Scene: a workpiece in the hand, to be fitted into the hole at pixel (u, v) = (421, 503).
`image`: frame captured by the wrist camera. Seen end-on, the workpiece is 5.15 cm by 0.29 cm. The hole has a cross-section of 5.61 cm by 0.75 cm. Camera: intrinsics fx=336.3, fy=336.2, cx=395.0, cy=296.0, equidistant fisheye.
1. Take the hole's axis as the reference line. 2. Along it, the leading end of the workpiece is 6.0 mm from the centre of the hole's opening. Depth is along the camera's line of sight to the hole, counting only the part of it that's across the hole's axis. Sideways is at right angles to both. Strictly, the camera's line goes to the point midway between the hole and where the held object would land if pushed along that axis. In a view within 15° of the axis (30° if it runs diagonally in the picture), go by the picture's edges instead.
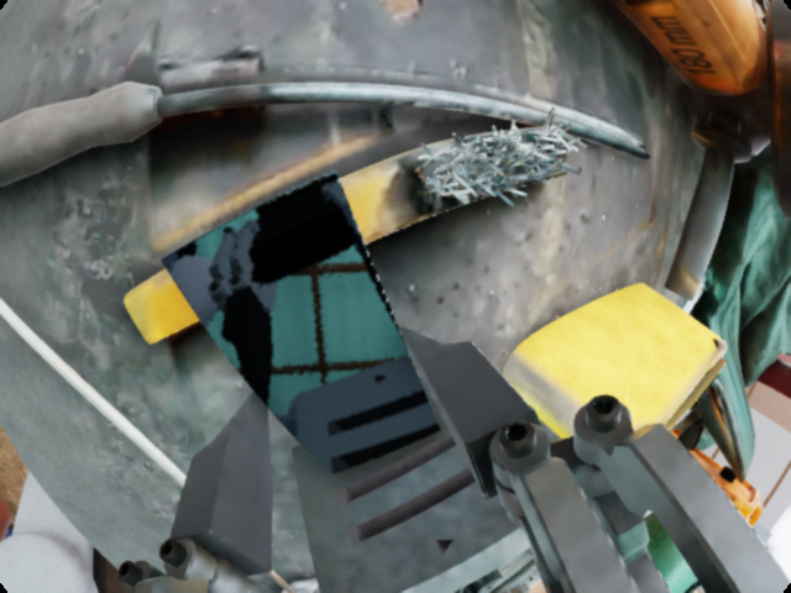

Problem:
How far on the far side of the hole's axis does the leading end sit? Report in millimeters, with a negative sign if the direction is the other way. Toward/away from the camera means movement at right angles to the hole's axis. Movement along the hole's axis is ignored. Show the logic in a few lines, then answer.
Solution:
Leading end at (384, 452), hole at (421, 503)
Gap along the axis ≈ 6.0 mm
Pushed straight in, it lands at (390, 459)
Its miss has a component of 53.8 px away from the camera
Scale that way ≈ 1.92 px/mm
Offset = 53.8 / 1.92 = 28.0 mm
Final answer: 28.0
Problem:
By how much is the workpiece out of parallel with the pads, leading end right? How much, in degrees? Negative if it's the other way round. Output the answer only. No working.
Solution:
0
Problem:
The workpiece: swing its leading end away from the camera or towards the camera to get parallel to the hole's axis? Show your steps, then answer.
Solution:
Leading end at (384, 452)
50 mm back along its center line: (334, 377)
If it were straight, that would be at (328, 370)
The difference has a component of 8.5 px towards the camera
At about 1.6 px/mm, that's 8.5 / 1.6 = 5.3 mm
Its back end leans asin(5.3 / 50) = 6° that way, so its leading end points away from the camera
Final answer: towards
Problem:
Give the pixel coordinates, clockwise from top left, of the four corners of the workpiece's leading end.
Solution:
(331, 470), (438, 426), (440, 431), (332, 475)
